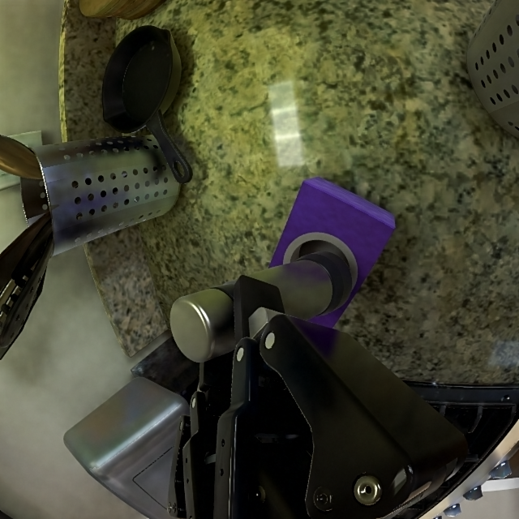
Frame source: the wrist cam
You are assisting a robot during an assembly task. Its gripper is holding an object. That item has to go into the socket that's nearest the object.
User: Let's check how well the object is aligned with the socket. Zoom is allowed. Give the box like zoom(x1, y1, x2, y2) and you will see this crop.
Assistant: zoom(150, 199, 470, 519)
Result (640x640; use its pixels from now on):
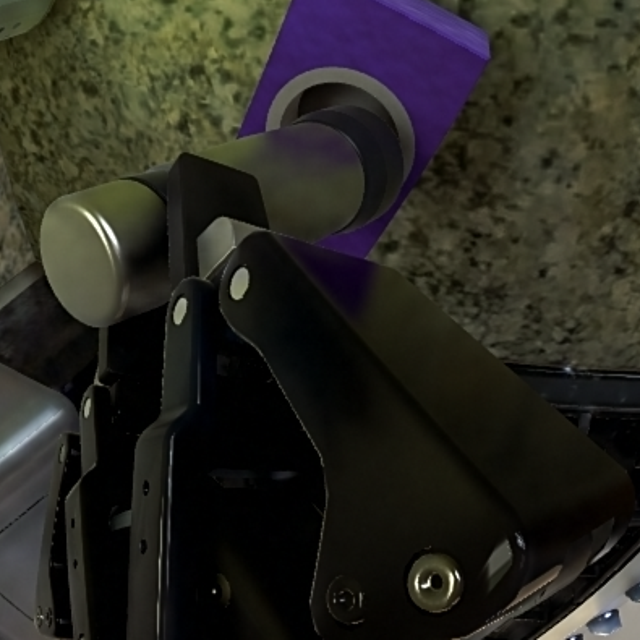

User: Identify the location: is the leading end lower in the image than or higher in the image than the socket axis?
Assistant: lower

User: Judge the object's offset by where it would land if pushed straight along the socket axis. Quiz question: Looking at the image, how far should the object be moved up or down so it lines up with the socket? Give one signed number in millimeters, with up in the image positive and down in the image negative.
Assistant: +5.6 mm

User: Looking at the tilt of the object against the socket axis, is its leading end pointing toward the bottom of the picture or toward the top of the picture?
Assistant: down

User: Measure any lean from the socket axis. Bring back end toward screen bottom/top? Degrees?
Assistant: Toward screen bottom, 13.2°

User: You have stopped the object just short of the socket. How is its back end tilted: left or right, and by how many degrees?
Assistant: Left, 12.0°

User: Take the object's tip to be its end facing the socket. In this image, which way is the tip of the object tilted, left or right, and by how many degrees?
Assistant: Right, 12.0 degrees
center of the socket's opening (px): [337, 142]
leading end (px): [348, 165]
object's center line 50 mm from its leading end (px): [290, 187]
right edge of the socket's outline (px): [399, 155]
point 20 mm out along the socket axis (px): [325, 161]
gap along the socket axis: 7.8 mm
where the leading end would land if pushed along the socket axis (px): [352, 157]
